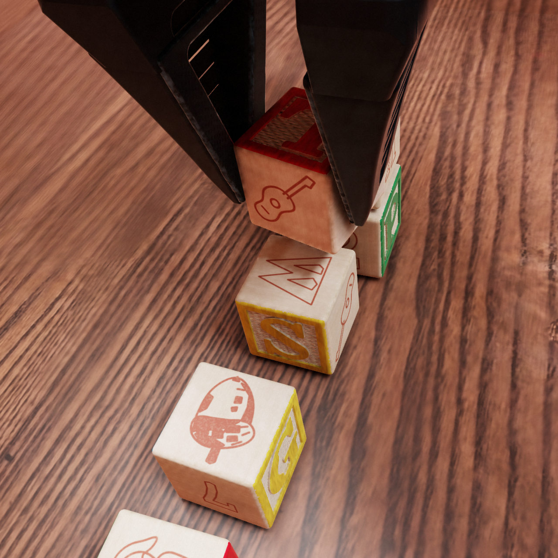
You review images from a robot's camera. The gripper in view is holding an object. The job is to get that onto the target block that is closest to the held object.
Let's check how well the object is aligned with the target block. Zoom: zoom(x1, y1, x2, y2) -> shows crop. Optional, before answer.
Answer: zoom(160, 90, 440, 370)
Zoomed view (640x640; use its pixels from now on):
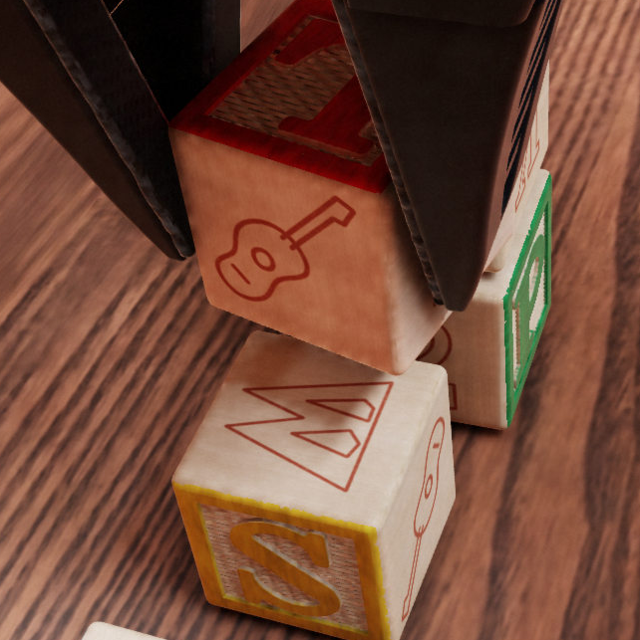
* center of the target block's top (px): [310, 420]
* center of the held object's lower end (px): [362, 270]
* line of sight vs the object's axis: 47 degrees
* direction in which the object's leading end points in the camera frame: [0.14, 0.65, 0.75]
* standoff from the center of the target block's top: 17 mm
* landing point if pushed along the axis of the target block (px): [373, 359]
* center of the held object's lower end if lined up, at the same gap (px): [294, 332]

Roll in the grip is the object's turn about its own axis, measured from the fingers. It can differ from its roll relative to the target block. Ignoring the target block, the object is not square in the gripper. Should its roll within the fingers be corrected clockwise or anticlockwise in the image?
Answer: Anticlockwise

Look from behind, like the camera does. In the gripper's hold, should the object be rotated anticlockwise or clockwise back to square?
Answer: It should be rotated anticlockwise by 12 degrees.

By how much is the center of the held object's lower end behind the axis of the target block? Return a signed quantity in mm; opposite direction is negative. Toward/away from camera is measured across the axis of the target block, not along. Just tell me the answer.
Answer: +9

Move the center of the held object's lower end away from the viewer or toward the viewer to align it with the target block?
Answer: toward

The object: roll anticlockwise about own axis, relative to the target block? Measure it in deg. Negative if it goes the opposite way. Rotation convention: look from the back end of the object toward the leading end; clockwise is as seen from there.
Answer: -12

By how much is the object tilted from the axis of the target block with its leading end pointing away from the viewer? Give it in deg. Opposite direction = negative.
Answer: 0

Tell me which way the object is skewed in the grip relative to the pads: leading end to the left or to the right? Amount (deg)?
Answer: right, 1 degree
